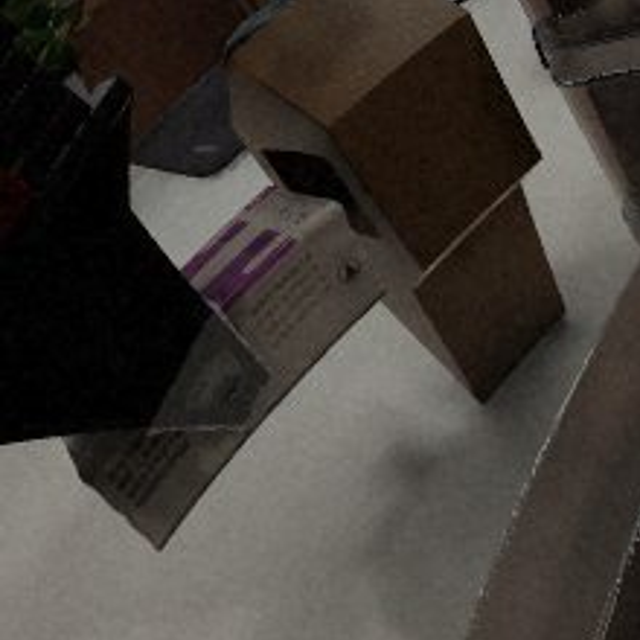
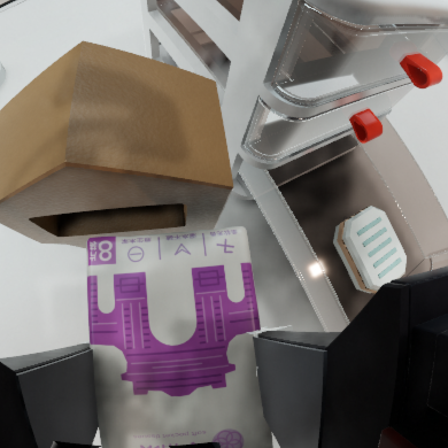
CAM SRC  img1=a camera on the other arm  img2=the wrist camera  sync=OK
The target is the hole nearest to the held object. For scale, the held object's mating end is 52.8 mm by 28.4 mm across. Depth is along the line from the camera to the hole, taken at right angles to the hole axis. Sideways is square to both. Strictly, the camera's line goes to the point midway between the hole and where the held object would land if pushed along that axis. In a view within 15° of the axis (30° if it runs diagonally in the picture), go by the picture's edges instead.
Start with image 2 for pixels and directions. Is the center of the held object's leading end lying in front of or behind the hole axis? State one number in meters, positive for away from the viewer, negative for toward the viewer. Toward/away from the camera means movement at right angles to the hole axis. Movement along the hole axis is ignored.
+0.0010

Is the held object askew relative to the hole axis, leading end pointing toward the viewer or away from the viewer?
Away

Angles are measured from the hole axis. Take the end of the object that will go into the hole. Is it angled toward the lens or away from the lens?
Away from the lens
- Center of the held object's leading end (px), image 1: (326, 231)
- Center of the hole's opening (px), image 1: (316, 191)
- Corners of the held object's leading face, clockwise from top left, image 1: (268, 182), (341, 196), (393, 289), (314, 259)
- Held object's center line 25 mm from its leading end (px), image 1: (247, 306)
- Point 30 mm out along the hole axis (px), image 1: (232, 282)
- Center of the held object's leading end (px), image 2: (167, 242)
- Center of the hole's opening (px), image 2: (111, 222)
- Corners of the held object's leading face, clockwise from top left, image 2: (84, 236), (247, 222), (233, 246), (105, 257)
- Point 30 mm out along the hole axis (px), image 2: (115, 308)
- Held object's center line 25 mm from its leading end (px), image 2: (173, 313)
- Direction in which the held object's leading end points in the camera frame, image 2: [-0.10, -0.94, 0.33]
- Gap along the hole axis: 0.0082 m
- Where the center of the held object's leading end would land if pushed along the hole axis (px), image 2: (165, 220)
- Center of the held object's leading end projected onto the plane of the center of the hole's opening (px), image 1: (350, 206)

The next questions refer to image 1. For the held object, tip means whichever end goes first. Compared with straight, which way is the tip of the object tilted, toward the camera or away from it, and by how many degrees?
Away from the camera, 2°

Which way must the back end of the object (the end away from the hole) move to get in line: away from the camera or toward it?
Away from the camera
